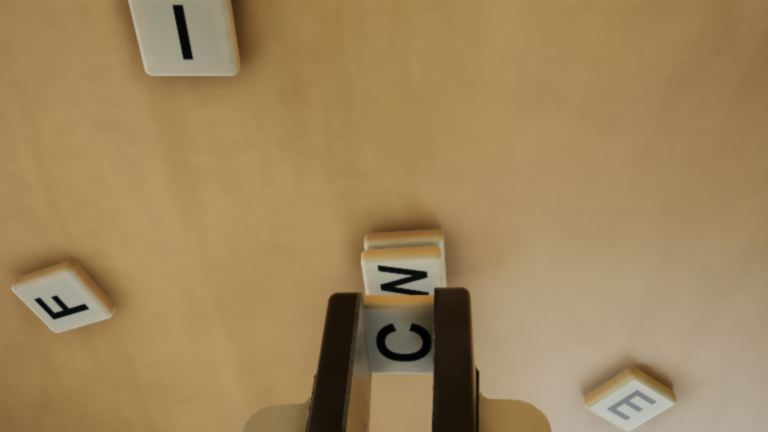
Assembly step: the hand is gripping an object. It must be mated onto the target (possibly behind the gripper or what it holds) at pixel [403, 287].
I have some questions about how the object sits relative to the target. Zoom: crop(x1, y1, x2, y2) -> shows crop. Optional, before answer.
crop(290, 180, 530, 420)
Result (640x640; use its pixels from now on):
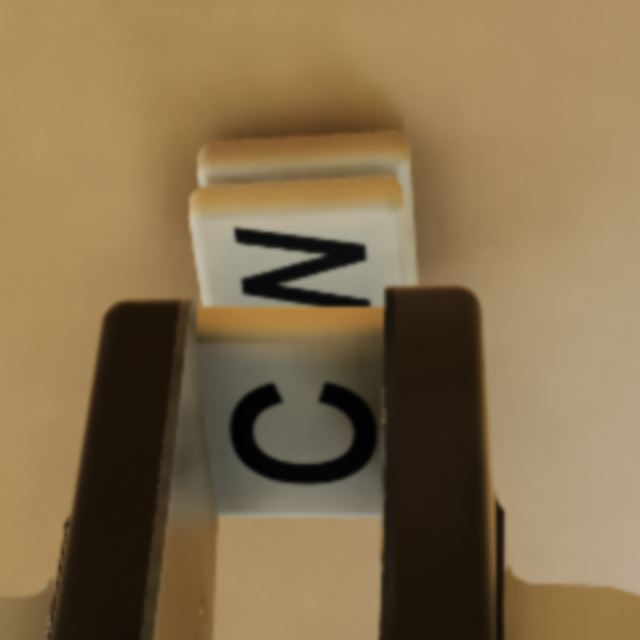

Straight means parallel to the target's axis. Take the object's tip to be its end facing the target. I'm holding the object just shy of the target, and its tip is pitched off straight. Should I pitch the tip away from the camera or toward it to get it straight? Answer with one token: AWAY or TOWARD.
TOWARD

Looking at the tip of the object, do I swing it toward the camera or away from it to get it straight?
Toward

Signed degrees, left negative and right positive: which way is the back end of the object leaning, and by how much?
-2°

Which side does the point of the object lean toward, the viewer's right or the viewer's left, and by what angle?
The viewer's right, 2°

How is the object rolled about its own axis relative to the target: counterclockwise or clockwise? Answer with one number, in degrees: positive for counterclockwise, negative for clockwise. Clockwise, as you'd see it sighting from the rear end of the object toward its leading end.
-2

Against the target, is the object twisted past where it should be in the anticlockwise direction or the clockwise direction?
clockwise

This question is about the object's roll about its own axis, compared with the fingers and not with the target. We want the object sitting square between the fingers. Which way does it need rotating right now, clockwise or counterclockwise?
It needs rotating counterclockwise, by 2°.

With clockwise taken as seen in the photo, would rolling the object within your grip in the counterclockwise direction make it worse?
No

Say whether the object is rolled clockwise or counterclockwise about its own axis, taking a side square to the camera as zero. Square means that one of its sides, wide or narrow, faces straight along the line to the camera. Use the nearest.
Counterclockwise

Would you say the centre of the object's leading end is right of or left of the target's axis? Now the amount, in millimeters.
0 mm

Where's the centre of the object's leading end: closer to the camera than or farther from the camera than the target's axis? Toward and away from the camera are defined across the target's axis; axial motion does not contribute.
Closer

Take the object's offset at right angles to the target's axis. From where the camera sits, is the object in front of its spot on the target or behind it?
in front
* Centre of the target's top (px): (303, 286)
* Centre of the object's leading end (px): (304, 397)
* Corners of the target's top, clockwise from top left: (185, 213), (404, 201), (413, 355), (209, 364)
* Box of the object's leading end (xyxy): [182, 300, 422, 490]
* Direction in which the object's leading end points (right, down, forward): [0.07, -0.47, 0.88]

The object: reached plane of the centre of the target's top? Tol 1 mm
No
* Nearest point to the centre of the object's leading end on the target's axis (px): (301, 436)
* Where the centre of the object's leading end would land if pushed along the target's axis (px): (306, 248)
